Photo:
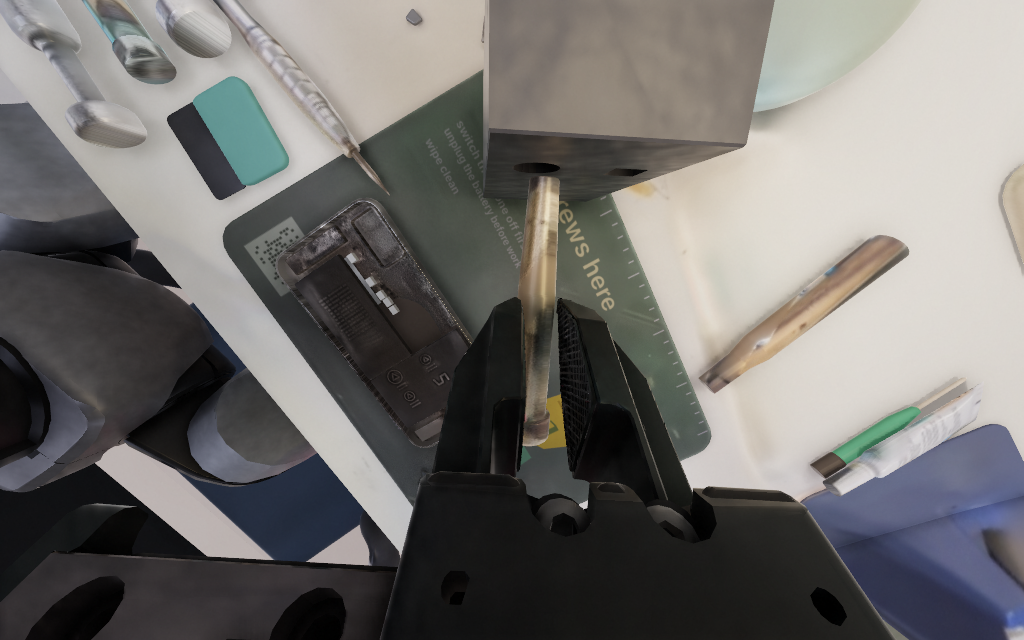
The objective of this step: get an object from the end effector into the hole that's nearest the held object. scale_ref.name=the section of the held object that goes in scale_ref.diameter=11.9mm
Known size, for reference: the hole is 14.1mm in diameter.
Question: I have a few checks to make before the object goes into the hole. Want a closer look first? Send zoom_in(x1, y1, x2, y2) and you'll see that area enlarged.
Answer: zoom_in(460, 120, 640, 300)
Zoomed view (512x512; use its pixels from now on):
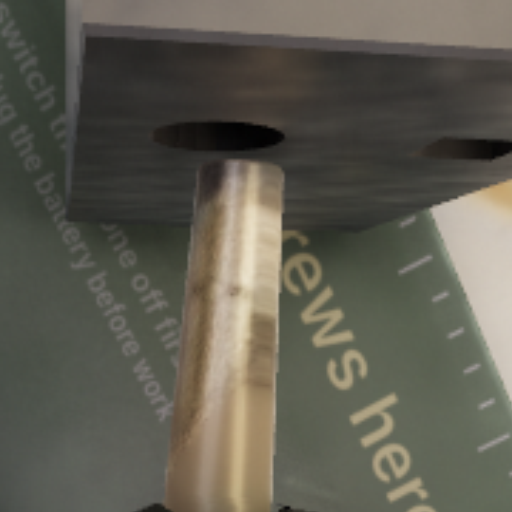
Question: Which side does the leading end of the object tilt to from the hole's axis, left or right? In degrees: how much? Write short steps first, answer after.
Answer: Leading end at (240, 167)
30 mm back along its center line: (220, 449)
If it were straight, that would be at (227, 449)
The difference has a component of 6.6 px left
At about 8.73 px/mm, that's 6.6 / 8.73 = 0.8 mm
Its tail end leans asin(0.8 / 30) = 2° that way, so its leading end points right
=> 2° right
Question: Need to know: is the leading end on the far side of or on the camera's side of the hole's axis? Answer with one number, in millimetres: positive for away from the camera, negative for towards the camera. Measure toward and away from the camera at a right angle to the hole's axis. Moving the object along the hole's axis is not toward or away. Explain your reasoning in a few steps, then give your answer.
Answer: Leading end at (240, 167), hole at (216, 137)
Gap along the axis ≈ 2.6 mm
Pushed straight in, it lands at (242, 141)
Its miss has a component of 3.3 px away from the camera
Scale that way ≈ 2.11 px/mm
Offset = 3.3 / 2.11 = 1.6 mm
=> 1.6
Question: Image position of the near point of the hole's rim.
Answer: (216, 120)
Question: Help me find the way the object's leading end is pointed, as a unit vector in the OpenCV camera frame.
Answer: [0.05, -0.97, -0.24]
